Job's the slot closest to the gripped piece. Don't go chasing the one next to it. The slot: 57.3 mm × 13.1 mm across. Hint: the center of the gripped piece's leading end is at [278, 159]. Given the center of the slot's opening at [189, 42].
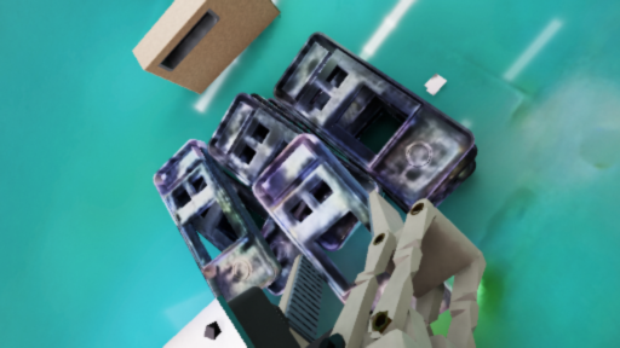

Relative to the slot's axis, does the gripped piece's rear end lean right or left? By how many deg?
right, 6 degrees
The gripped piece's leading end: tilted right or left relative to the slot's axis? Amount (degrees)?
left, 6 degrees
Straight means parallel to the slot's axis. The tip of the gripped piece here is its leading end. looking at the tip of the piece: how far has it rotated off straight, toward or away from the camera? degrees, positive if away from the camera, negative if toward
-5°
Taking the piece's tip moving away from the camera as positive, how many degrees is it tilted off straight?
-5°
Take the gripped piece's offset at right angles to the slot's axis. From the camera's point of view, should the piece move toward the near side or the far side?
Toward the far side.
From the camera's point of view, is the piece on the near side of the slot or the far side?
The near side.
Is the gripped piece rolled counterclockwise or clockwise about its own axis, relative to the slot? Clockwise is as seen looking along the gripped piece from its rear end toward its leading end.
counterclockwise
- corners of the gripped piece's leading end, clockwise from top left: [300, 132], [307, 132], [259, 182], [251, 184]
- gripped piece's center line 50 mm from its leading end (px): [329, 217]
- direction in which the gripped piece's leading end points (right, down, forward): [-0.65, -0.74, 0.17]
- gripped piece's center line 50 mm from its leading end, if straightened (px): [322, 222]
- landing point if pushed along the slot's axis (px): [186, 24]
